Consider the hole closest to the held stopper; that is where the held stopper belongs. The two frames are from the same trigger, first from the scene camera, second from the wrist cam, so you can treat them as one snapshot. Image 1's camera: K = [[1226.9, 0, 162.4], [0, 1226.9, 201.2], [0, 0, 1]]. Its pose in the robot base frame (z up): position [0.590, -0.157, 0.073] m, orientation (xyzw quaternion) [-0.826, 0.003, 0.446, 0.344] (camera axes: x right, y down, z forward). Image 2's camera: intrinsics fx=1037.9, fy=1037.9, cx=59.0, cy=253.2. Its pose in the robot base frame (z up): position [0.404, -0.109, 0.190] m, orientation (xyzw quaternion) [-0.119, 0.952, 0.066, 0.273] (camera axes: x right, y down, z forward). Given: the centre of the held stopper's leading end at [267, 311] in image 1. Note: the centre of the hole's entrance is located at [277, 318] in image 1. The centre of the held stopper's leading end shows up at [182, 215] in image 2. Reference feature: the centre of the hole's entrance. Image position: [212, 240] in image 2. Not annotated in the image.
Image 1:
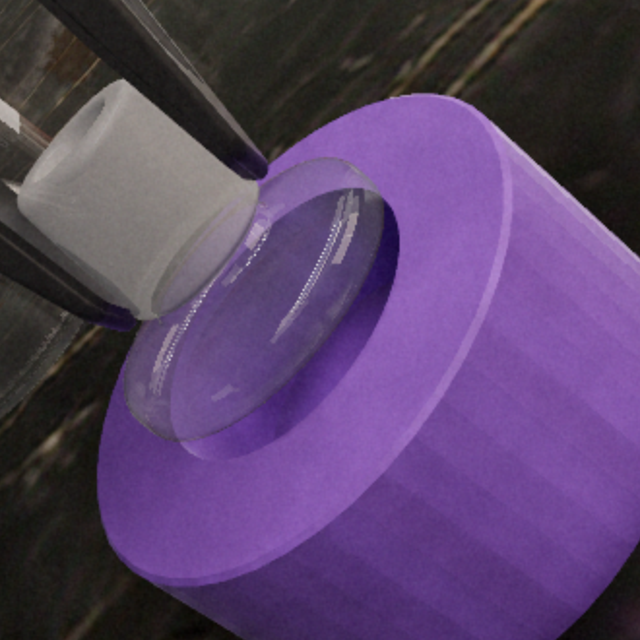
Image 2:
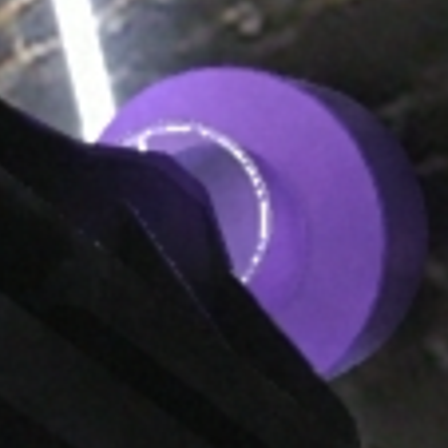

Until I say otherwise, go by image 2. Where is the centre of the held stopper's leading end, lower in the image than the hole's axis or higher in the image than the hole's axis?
higher
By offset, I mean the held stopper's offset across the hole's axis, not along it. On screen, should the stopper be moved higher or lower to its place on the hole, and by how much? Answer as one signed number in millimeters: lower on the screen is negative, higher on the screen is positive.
-5.4 mm
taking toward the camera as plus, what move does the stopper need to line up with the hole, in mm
+3.6 mm
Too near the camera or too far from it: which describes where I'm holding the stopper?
Too far from it.
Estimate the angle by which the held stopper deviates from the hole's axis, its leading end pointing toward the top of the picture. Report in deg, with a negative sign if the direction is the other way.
+7.5
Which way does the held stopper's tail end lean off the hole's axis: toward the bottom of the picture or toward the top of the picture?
down
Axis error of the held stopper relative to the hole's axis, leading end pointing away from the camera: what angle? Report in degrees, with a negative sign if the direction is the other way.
+0.8
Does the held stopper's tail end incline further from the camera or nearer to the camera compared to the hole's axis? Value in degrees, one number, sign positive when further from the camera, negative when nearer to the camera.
-0.8
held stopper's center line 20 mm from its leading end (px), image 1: [140, 200]
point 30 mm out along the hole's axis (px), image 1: [90, 176]
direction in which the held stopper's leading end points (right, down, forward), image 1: [0.73, 0.63, 0.25]
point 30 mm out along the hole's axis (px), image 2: [141, 249]
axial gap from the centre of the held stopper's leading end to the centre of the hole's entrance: 5.2 mm
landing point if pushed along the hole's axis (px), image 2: [193, 215]
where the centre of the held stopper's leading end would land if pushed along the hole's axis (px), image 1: [299, 334]
